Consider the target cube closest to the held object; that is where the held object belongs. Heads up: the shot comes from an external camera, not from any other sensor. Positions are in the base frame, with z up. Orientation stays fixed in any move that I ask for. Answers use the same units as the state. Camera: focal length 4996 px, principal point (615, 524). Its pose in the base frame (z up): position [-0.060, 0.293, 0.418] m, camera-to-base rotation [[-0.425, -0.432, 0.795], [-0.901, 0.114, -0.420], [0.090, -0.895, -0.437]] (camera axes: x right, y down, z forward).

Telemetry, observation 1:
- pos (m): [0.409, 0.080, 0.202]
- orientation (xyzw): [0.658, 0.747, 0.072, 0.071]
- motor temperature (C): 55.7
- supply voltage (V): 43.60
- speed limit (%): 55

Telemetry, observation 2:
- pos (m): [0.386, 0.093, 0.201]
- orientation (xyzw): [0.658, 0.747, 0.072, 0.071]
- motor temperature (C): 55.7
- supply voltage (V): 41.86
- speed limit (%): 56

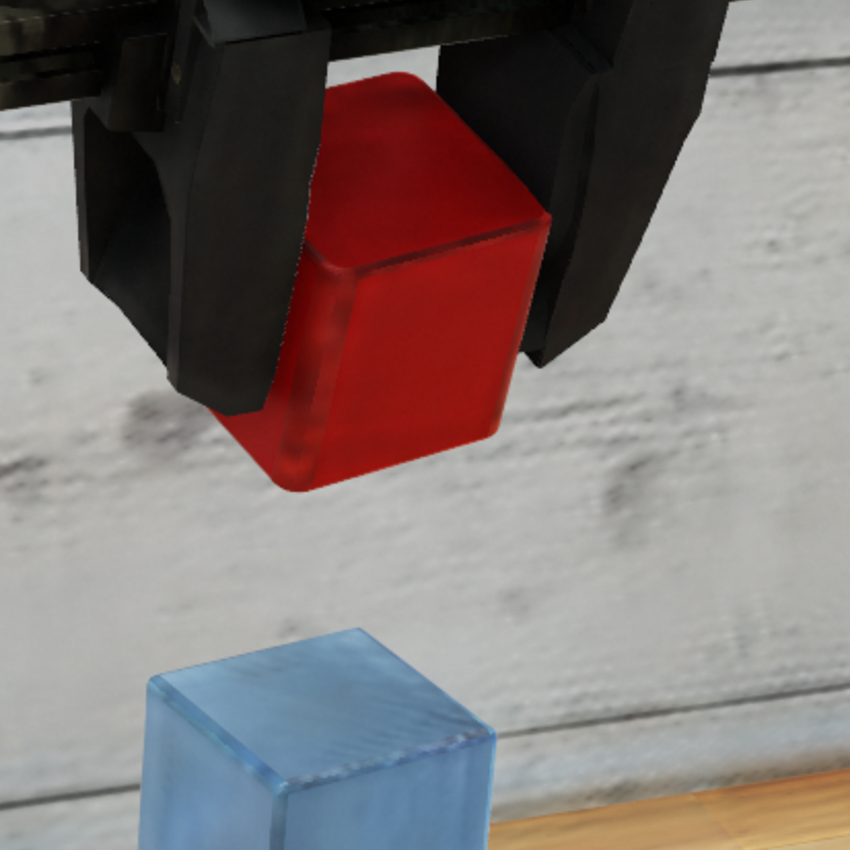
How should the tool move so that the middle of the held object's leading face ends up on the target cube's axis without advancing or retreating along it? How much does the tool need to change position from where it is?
[-0.005, 0.000, 0.000]
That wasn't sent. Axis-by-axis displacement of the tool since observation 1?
[-0.023, 0.013, -0.001]
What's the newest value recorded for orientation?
[0.658, 0.747, 0.072, 0.071]
